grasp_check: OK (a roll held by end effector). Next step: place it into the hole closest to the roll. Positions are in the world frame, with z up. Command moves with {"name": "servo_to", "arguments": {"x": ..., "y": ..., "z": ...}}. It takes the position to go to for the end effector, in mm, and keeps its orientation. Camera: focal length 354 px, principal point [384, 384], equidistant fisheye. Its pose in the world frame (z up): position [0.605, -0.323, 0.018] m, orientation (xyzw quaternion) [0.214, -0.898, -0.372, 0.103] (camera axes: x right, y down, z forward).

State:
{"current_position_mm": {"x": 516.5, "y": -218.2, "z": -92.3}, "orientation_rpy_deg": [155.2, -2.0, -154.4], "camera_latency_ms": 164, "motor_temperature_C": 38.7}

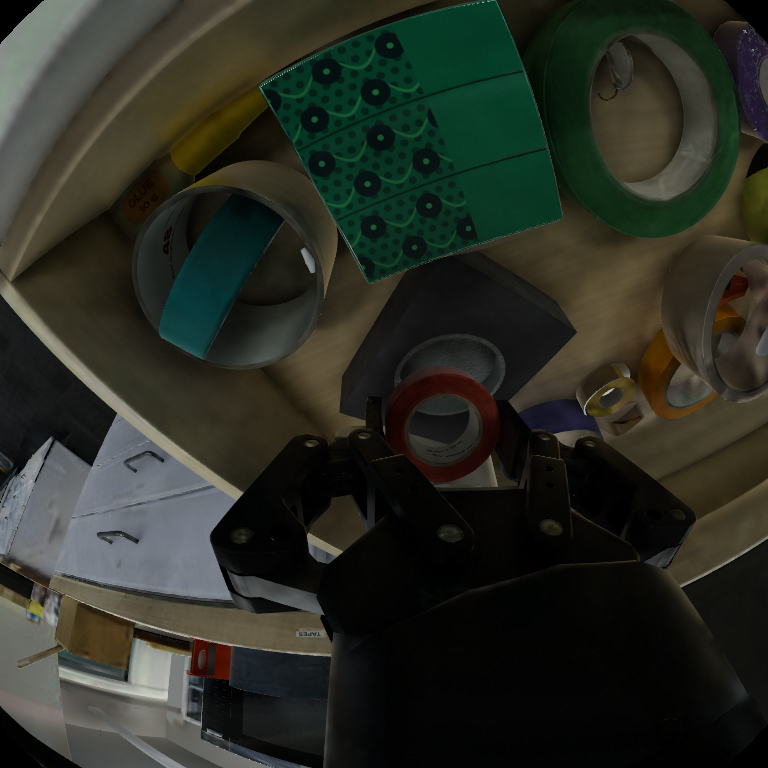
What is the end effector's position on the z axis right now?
-92.3
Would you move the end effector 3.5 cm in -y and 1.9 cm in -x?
{"name": "servo_to", "arguments": {"x": 497.5, "y": -253.2, "z": -92.3}}
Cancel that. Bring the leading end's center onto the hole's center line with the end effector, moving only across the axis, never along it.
{"name": "servo_to", "arguments": {"x": 513.2, "y": -229.6, "z": -92.3}}
